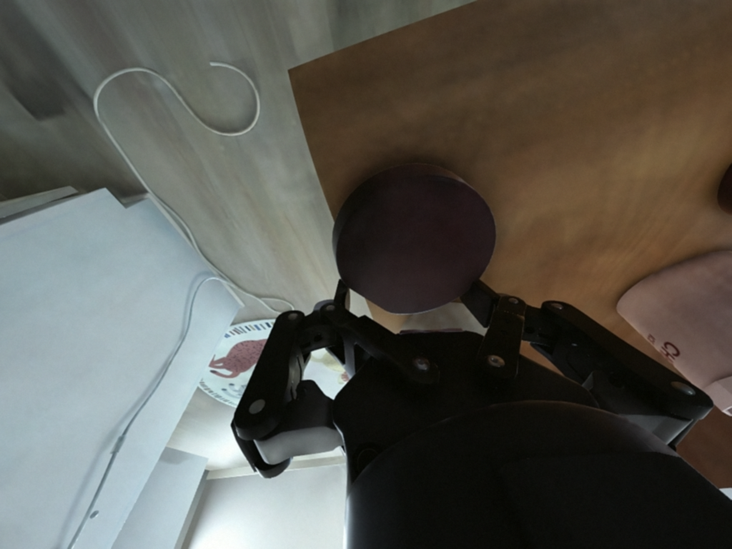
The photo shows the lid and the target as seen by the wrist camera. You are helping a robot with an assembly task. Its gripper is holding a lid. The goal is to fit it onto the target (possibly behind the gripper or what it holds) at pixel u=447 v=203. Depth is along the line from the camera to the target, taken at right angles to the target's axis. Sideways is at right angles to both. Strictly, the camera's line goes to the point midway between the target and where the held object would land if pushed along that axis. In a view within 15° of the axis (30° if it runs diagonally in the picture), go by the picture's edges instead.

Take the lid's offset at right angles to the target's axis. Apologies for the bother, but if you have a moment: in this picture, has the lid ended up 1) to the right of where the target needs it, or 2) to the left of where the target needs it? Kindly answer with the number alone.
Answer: 2
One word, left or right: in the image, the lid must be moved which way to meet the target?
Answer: right
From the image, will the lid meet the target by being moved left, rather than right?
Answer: No
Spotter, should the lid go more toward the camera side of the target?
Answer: Yes
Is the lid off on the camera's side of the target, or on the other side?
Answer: the other side
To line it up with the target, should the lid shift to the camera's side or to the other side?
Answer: the camera's side
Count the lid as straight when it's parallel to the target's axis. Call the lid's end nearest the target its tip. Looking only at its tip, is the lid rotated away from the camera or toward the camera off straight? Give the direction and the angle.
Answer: Toward the camera, 2°
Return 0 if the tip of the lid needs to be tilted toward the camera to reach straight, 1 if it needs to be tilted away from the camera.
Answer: 1
